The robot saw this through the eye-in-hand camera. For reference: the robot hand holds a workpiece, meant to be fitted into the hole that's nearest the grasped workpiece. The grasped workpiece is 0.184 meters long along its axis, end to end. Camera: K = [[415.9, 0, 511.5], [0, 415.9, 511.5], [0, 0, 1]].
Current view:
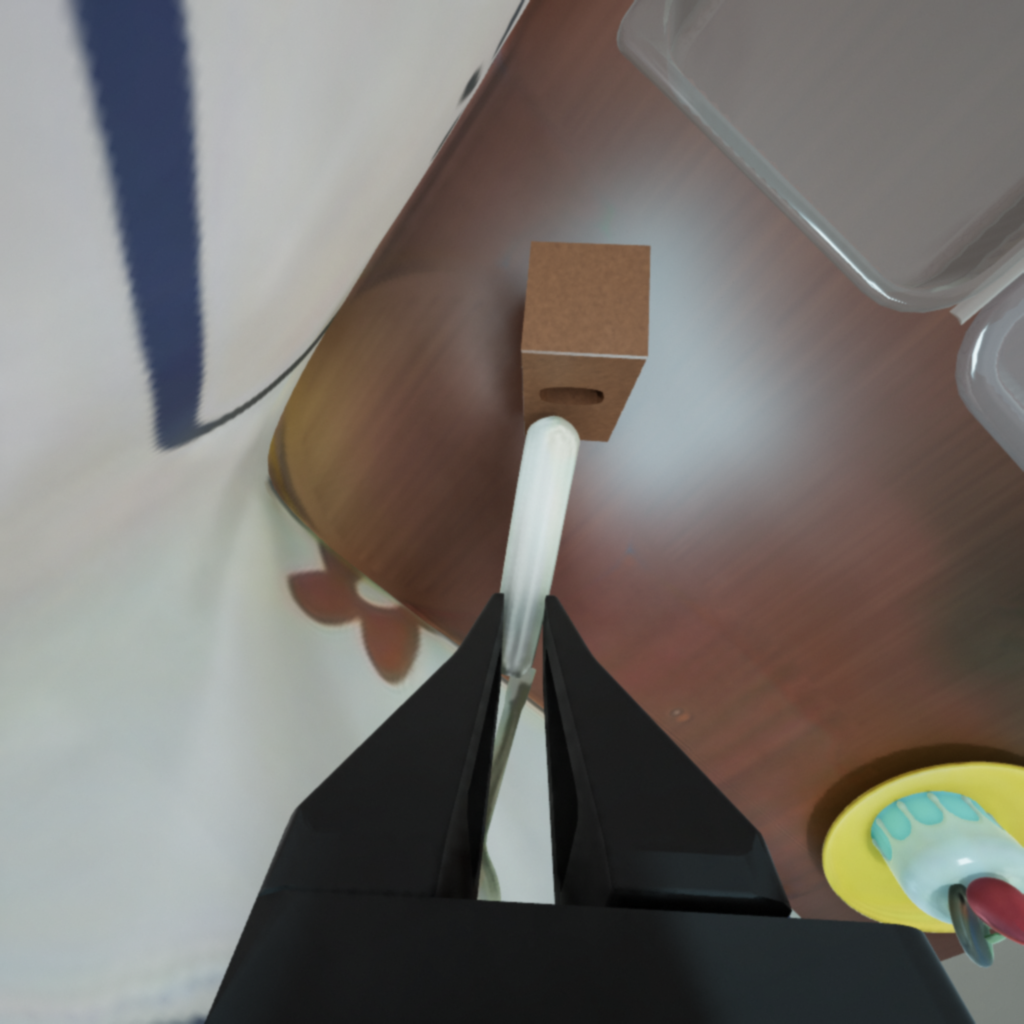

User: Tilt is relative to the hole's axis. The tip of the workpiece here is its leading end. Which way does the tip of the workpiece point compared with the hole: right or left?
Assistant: Right

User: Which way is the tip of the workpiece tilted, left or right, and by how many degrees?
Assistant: Right, 6 degrees

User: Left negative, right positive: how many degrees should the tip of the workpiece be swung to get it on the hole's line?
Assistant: -6°

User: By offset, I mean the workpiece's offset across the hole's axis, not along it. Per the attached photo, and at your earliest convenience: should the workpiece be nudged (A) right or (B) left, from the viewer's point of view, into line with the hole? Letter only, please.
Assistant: A

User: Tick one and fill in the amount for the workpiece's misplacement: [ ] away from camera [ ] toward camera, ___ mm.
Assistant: Away from camera, 3.8 mm

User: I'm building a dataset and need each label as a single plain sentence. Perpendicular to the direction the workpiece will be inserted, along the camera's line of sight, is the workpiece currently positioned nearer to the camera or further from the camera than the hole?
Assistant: It is positioned further from the camera.
